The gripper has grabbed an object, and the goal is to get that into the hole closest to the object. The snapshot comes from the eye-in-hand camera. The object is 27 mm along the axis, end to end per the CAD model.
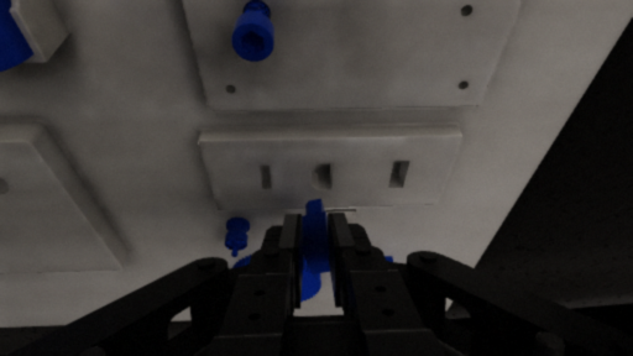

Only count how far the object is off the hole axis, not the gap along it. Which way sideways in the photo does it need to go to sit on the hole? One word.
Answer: right
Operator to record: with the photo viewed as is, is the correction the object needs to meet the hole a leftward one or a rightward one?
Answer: Rightward
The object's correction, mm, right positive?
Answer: 3.4 mm
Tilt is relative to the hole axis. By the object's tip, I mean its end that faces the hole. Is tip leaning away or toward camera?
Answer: away
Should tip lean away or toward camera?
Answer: toward
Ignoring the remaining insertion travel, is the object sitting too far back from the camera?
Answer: Yes.
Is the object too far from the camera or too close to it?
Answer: Too far from the camera, by 7.4 mm.
